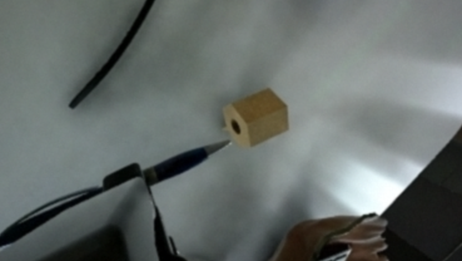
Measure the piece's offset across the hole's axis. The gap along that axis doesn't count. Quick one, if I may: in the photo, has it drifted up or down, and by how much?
Down, 7.6 mm
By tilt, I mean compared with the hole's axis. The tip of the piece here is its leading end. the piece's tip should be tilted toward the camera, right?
yes
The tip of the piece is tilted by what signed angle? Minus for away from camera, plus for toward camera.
-2°
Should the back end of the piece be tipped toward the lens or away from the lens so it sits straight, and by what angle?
Away from the lens, 2°
